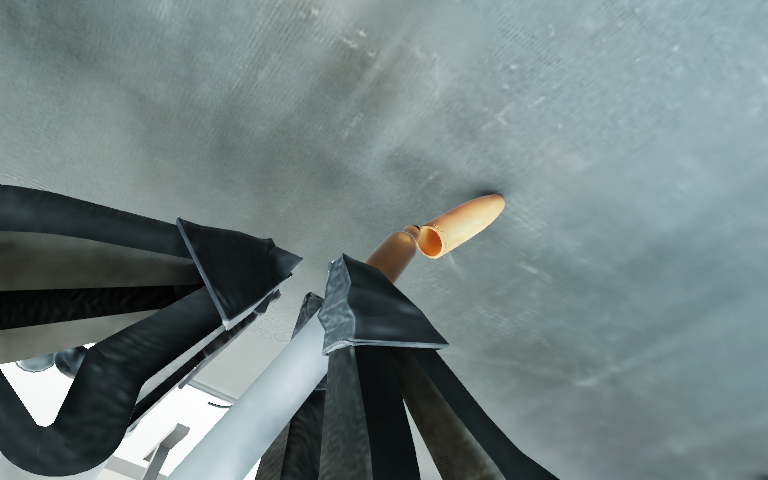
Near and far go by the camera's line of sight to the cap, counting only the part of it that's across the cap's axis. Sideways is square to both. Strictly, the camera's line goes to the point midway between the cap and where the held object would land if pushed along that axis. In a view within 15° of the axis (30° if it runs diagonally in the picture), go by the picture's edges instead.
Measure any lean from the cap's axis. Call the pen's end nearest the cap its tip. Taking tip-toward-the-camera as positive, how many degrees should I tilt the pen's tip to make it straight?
8 degrees
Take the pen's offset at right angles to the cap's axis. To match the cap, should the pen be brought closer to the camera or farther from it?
Farther
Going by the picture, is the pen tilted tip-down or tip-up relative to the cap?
tip-up
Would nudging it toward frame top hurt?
Yes
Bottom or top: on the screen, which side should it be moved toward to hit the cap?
bottom
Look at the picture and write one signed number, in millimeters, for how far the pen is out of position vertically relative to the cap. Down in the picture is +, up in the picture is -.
-6.7 mm
